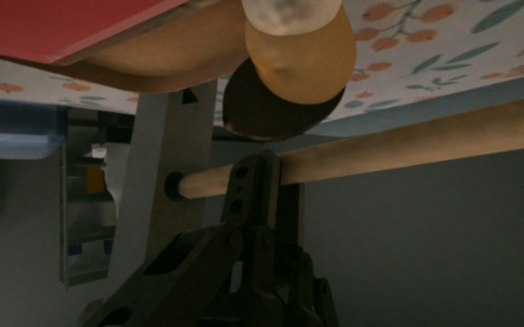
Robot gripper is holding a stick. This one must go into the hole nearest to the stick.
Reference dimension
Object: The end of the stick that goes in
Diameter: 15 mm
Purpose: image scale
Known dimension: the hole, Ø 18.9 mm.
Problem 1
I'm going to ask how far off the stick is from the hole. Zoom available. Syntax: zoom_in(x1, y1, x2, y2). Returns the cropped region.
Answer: zoom_in(130, 150, 240, 260)
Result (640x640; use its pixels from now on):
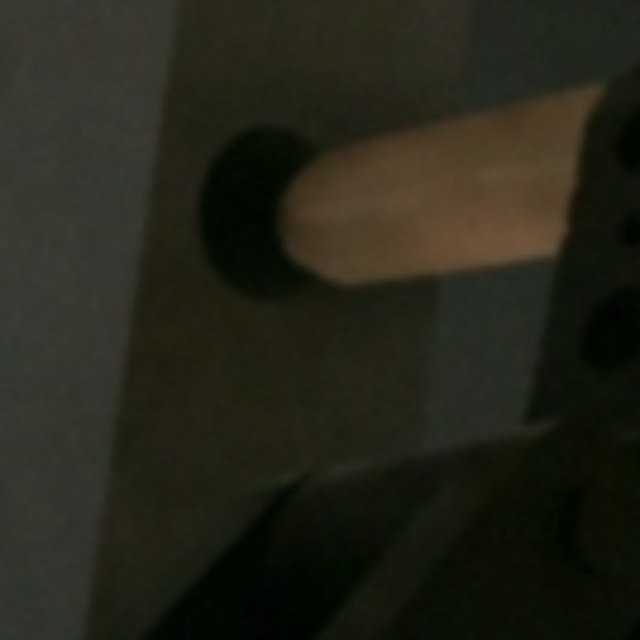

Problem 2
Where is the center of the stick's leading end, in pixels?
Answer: [315, 222]

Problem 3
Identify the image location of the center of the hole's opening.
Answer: [273, 214]

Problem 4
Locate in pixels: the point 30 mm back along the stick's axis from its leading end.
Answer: [515, 183]

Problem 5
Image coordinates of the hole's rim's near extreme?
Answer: [198, 219]

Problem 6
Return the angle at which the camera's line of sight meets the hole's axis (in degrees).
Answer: 39°

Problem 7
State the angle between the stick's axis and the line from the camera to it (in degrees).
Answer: 40°

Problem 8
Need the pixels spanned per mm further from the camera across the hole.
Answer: 7.7

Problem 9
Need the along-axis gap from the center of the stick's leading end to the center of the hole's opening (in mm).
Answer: 1.2 mm

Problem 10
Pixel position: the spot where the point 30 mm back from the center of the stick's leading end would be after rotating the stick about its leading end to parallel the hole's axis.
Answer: [522, 208]

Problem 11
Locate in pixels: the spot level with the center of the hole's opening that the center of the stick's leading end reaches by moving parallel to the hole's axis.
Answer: [308, 223]

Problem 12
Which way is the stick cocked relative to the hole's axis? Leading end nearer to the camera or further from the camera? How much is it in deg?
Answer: Further, 1°

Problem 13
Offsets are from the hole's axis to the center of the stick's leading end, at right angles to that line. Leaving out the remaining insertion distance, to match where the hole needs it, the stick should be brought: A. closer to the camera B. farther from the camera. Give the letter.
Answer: A

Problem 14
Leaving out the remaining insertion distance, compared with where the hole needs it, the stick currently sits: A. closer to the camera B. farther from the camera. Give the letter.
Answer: B
